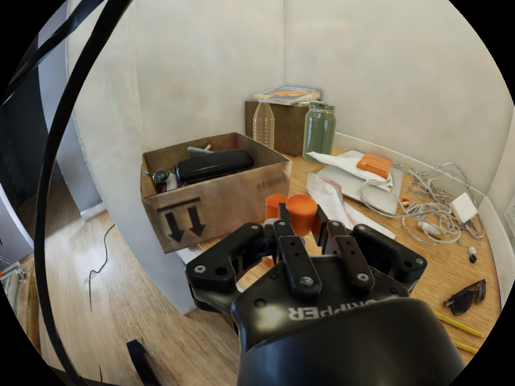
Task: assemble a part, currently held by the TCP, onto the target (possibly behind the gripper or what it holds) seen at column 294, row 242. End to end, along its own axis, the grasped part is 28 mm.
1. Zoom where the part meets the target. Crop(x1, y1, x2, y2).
crop(240, 160, 340, 260)
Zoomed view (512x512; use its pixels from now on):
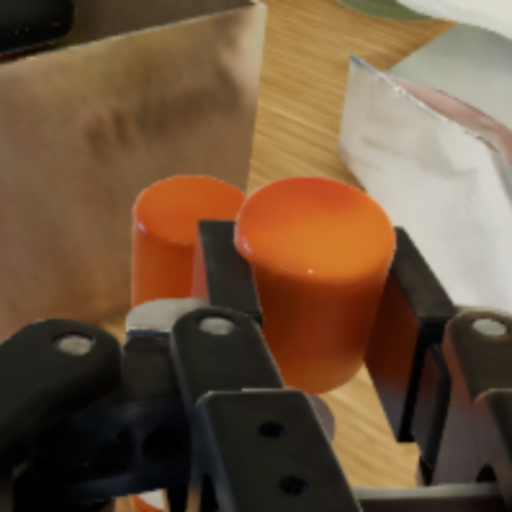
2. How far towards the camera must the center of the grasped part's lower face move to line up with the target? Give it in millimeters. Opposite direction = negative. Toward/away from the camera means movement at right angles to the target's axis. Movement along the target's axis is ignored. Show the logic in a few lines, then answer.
Bottom at (294, 339), target at (280, 421)
Gap along the axis ≈ 16.9 mm
Pushed straight on, it lands at (282, 403)
Its miss has a component of 18.3 px farther from the camera
Scale that way ≈ 3.87 px/mm
Offset = 18.3 / 3.87 = 4.7 mm
Final answer: 4.7
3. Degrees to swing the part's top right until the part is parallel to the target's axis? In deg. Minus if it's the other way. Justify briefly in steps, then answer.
Bottom at (294, 339)
20 mm back along its center line: (311, 258)
If it were straight, that would be at (309, 251)
The difference has a component of 3.7 px right
At about 6.01 px/mm, that's 3.7 / 6.01 = 0.6 mm
Its top leans asin(0.6 / 20) = 2° that way, so its bottom points left
Final answer: -2
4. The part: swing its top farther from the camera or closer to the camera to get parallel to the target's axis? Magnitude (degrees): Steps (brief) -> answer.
Bottom at (294, 339)
20 mm back along its center line: (311, 258)
If it were straight, that would be at (309, 251)
The difference has a component of 5.4 px closer to the camera
At about 3.71 px/mm, that's 5.4 / 3.71 = 1.5 mm
Its top leans asin(1.5 / 20) = 4° that way, so its bottom points farther from the camera
Final answer: Farther, 4°
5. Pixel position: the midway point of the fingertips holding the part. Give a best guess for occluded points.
(296, 272)
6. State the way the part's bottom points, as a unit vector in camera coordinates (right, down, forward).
[0.00, 0.79, 0.62]
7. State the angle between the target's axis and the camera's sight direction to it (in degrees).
42°
